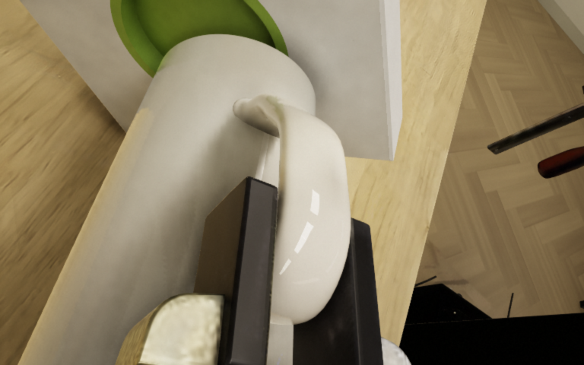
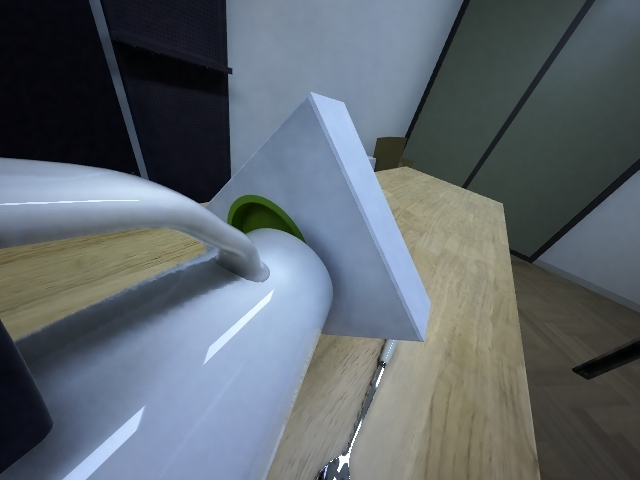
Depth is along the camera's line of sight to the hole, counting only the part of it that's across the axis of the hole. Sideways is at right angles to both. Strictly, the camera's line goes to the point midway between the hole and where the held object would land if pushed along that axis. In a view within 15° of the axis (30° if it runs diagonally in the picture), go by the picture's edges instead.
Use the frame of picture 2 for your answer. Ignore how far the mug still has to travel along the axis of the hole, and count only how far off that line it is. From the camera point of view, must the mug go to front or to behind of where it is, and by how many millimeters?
To behind, 12.4 mm
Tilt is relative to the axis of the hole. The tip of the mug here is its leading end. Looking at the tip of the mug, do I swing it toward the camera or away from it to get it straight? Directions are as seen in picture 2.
Toward
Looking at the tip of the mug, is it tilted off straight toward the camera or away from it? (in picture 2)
Away
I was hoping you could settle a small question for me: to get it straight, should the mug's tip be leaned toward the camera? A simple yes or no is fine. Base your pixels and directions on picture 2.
Yes
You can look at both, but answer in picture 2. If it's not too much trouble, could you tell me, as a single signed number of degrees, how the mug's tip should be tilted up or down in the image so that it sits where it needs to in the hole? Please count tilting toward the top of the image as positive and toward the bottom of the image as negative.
-6°
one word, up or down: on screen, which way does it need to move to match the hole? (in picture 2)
up
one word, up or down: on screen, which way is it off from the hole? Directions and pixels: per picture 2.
down
